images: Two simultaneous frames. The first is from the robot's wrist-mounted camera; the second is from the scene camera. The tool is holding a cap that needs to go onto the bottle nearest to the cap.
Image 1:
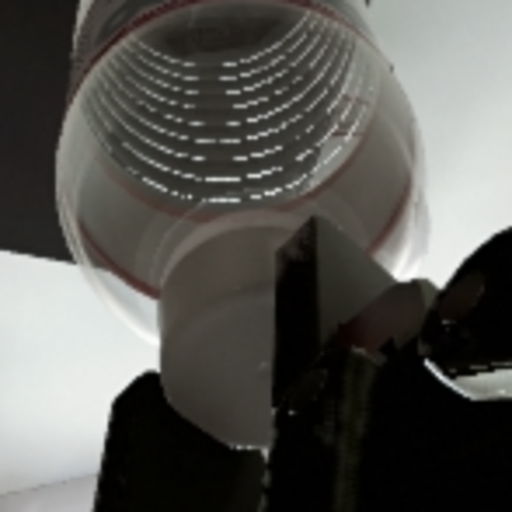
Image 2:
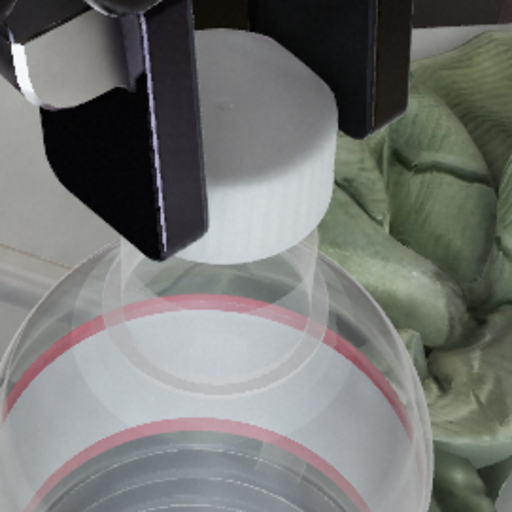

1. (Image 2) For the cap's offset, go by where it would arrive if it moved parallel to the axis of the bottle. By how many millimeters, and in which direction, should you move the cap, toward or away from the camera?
7 mm toward the camera

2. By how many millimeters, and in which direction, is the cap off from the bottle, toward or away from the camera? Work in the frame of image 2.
7 mm away from the camera
